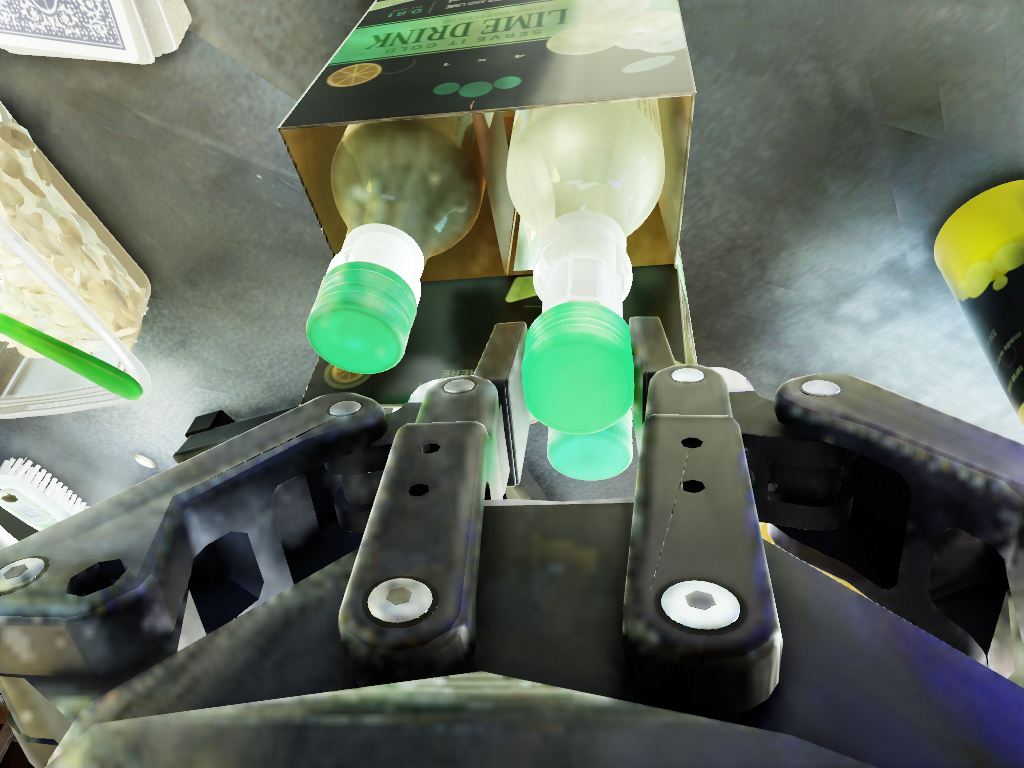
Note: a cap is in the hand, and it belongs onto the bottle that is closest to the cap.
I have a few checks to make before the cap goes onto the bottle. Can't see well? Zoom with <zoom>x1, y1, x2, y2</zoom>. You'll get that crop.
<zoom>470, 240, 660, 430</zoom>
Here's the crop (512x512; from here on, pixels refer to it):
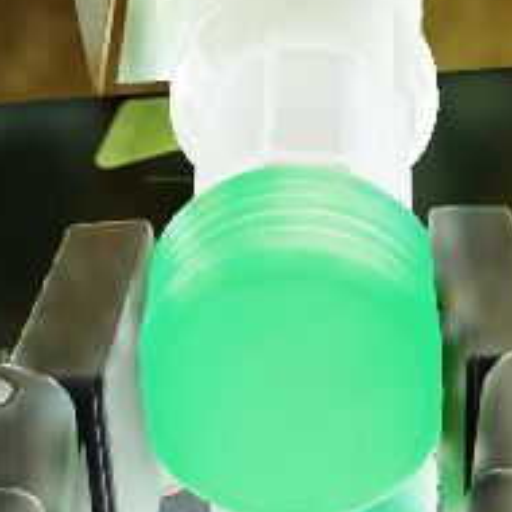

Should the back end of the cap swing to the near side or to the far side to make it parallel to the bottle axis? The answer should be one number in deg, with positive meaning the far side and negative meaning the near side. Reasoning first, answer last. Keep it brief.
Leading end at [294, 291]
10 mm back along its center line: [292, 349]
If it were straight, that would be at [292, 377]
The difference has a component of 24.3 px to the near side
At about 8.28 px/mm, that's 24.3 / 8.28 = 2.9 mm
Its back end leans asin(2.9 / 10) = 17° that way, so its leading end points to the far side
Answer: 17

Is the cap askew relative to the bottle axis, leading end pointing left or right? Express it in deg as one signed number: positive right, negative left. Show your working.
Leading end at [294, 291]
10 mm back along its center line: [292, 349]
If it were straight, that would be at [292, 377]
The difference has a component of 1.3 px left
At about 12.33 px/mm, that's 1.3 / 12.33 = 0.1 mm
Its back end leans asin(0.1 / 10) = 1° that way, so its leading end points right
Answer: 1
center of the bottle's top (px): [299, 231]
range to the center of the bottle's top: 16.1 cm
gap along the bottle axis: 7.6 mm
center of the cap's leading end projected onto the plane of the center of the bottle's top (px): [296, 229]
